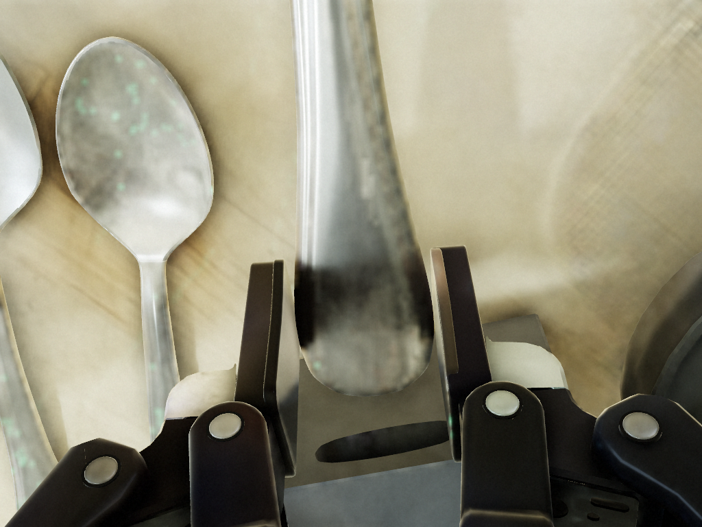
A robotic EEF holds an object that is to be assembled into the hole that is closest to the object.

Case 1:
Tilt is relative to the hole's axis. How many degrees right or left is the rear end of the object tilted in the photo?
8° right.
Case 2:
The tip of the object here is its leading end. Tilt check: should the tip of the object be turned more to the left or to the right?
right
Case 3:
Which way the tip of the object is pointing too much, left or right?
It points too much to the left.
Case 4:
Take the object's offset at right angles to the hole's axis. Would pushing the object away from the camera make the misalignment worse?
Yes
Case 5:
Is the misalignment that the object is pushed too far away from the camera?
Yes
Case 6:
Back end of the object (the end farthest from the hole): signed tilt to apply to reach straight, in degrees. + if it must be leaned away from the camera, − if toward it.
5°
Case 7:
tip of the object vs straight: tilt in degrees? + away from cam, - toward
+5°
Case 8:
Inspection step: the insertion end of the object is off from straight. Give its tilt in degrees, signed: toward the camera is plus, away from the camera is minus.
-5°
